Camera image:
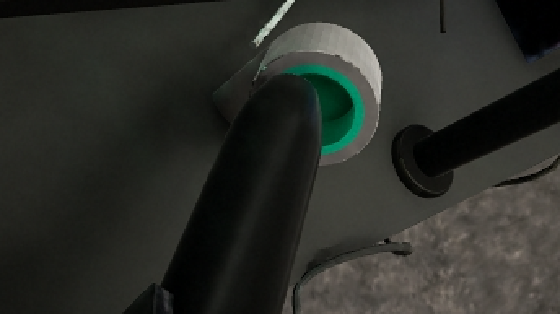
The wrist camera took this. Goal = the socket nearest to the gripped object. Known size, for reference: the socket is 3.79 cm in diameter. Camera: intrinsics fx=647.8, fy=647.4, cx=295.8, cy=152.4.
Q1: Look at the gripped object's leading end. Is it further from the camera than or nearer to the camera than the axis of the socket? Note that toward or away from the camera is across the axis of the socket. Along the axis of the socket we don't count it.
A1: Nearer
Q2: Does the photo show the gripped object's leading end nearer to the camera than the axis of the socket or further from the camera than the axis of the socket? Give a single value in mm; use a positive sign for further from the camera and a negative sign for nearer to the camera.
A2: -7.2
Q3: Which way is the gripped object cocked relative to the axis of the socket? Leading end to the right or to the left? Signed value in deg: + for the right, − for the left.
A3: 0.8
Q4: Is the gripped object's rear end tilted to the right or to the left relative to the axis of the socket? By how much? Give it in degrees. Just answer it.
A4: Left, 0.8 deg
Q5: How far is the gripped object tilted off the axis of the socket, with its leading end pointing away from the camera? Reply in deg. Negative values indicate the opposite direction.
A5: -9.8
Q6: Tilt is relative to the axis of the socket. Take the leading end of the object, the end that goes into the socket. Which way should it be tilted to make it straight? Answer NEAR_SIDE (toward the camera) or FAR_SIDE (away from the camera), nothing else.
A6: FAR_SIDE
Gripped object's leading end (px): [291, 94]
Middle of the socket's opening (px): [312, 111]
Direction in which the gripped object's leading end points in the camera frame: [0.20, -0.66, 0.73]
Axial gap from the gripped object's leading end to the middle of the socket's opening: 4.0 mm
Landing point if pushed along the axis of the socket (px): [292, 90]
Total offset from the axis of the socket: 13.4 mm
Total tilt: 9.8 deg
